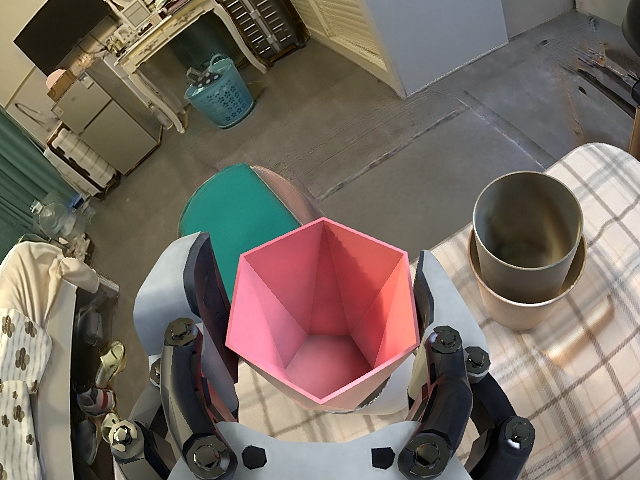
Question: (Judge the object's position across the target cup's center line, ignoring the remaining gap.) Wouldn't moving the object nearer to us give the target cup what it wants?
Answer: No

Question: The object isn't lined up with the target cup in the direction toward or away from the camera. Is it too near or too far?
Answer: Too near

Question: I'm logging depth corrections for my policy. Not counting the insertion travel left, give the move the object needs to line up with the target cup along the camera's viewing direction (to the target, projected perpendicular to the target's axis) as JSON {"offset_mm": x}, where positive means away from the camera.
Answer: {"offset_mm": 4.7}

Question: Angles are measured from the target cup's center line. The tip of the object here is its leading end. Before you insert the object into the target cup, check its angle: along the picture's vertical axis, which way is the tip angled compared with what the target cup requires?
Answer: Down

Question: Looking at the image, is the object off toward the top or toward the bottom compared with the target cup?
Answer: It's off toward the bottom of the image.

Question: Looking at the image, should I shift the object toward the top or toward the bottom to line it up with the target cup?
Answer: Shift it toward the top of the image.

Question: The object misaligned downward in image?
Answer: Yes

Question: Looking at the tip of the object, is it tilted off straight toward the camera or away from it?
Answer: Away
